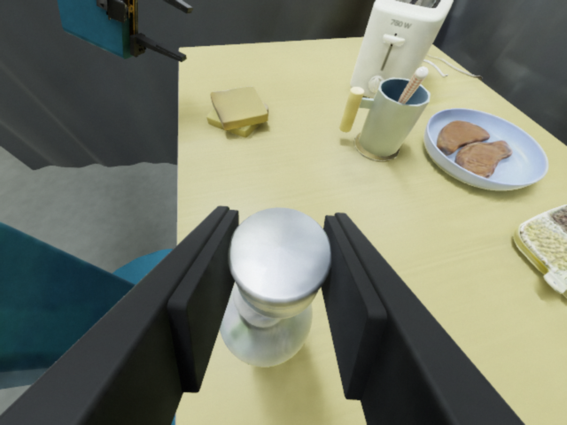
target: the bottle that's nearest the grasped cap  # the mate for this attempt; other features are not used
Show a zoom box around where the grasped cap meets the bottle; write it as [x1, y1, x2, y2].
[210, 230, 360, 380]
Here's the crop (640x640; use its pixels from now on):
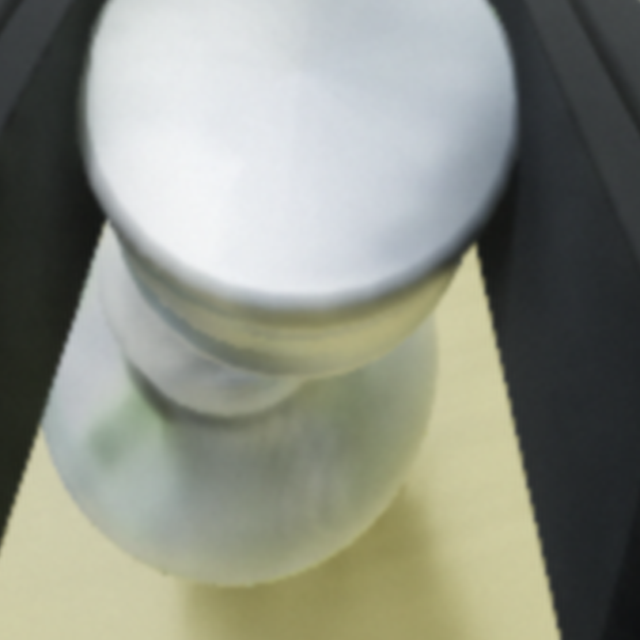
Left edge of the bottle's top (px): [97, 257]
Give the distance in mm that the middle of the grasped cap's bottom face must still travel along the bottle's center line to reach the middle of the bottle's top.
Hard to tell when looking along the axis: probably 18 to 30 mm. A look from the side would help.
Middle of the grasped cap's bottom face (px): [293, 192]
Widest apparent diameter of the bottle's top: 264 px
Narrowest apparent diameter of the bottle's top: 248 px
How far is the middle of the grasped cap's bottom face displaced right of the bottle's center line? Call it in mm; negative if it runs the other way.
7.0
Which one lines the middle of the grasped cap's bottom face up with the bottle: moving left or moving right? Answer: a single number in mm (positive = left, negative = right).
7.0
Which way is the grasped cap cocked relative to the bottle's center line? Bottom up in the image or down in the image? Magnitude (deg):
Down, 3°
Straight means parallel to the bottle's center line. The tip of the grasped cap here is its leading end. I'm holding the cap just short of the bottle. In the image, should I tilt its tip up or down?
Up
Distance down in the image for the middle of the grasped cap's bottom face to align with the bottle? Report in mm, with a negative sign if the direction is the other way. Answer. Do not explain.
-0.6
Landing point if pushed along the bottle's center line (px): [288, 264]
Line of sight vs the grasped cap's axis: 19°
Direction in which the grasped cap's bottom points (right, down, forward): [-0.04, 0.58, 0.82]
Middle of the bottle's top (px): [223, 258]
